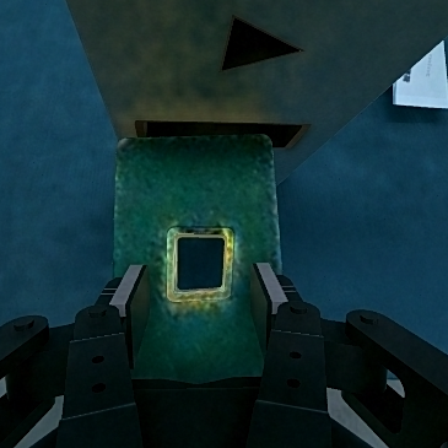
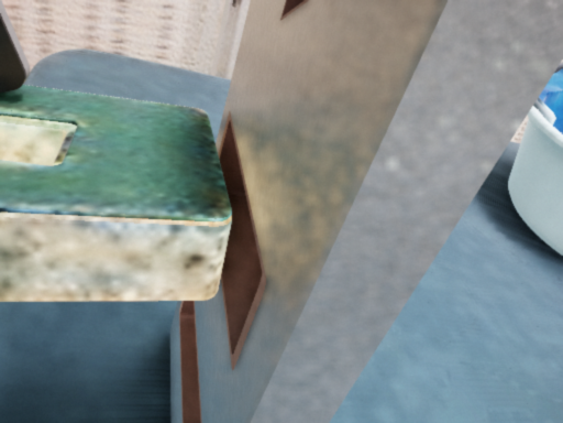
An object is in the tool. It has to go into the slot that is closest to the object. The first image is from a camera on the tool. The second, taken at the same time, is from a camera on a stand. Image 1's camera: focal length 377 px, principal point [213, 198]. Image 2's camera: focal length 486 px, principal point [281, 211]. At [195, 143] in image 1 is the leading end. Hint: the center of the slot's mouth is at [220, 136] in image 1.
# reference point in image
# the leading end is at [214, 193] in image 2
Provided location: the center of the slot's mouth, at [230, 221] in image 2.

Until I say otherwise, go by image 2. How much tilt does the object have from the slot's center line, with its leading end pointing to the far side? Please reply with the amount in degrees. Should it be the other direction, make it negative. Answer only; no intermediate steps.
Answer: -1
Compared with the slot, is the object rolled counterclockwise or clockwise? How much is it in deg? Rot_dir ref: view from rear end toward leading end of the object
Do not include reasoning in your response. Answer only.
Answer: counterclockwise, 5°
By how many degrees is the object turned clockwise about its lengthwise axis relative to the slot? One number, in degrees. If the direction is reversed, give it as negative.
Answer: -5
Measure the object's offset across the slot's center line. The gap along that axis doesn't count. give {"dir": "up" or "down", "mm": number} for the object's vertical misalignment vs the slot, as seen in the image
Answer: {"dir": "up", "mm": 8}
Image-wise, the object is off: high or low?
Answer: High
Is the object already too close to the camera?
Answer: No
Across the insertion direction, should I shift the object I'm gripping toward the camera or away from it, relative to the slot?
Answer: I should shift it toward the camera.
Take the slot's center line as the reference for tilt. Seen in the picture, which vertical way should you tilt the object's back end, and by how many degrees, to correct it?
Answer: Up, 3°
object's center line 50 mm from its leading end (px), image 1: [198, 249]
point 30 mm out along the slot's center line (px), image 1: [222, 196]
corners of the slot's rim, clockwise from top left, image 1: [142, 121], [303, 125], [284, 147], [146, 145]
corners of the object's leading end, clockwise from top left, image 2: [210, 110], [235, 216], [218, 299], [200, 178]
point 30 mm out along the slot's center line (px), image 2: [125, 210]
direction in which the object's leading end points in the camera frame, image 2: [0.95, 0.07, 0.30]
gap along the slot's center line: 4 mm
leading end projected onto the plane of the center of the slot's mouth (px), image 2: [227, 194]
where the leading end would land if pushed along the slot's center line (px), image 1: [195, 135]
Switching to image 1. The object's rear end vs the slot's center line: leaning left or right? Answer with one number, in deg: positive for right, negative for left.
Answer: 0
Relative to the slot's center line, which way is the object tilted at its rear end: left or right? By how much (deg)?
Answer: 0°
